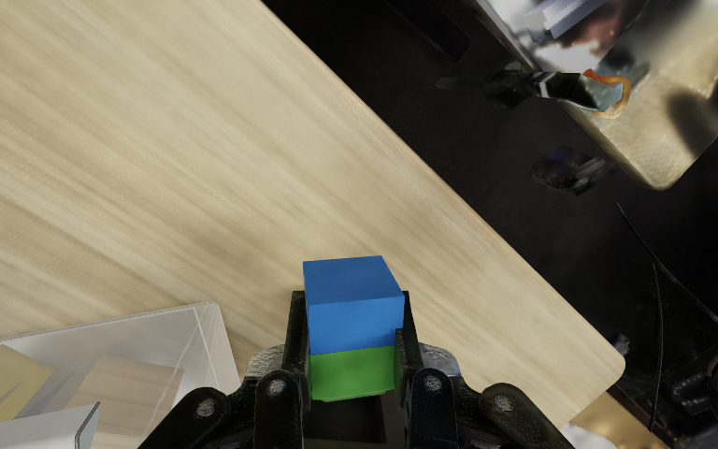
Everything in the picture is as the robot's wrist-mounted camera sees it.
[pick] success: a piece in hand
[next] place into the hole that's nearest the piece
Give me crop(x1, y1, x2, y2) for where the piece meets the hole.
crop(220, 209, 460, 449)
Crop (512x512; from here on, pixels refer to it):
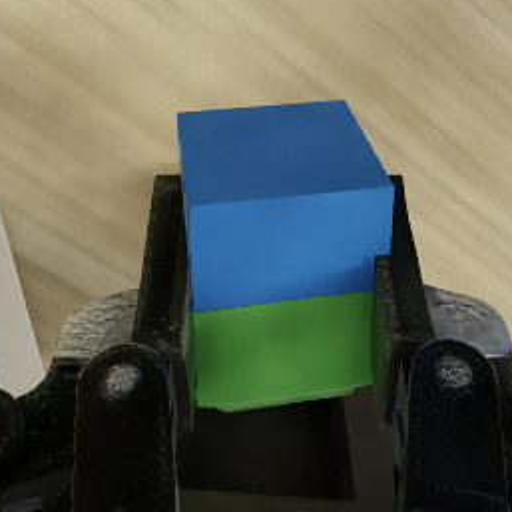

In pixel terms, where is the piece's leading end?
(276, 350)

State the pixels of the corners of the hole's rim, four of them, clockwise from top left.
(188, 353), (339, 366), (356, 501), (172, 488)

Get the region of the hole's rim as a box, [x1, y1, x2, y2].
[172, 353, 356, 501]

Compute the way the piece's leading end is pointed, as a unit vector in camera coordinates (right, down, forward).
[-0.01, 0.94, 0.35]

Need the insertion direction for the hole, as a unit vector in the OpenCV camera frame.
[-0.15, 0.93, 0.34]

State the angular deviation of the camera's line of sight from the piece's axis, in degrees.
47.7°

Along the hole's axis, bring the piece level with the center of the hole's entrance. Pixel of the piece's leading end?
(264, 422)

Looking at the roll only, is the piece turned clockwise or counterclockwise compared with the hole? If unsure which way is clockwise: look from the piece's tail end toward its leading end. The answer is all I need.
counterclockwise

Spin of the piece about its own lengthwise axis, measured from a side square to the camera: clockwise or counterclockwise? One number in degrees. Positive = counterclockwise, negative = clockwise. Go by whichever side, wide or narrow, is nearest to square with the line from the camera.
9.4

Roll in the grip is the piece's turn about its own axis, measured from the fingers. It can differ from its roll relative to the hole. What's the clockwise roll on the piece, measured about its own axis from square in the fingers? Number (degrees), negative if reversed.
-8.9

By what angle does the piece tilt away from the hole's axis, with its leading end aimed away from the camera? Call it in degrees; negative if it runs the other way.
1.6

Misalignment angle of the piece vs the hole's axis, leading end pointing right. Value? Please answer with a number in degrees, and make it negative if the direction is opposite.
8.0

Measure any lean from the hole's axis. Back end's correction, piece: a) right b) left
a

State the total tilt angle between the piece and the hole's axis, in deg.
8.2°
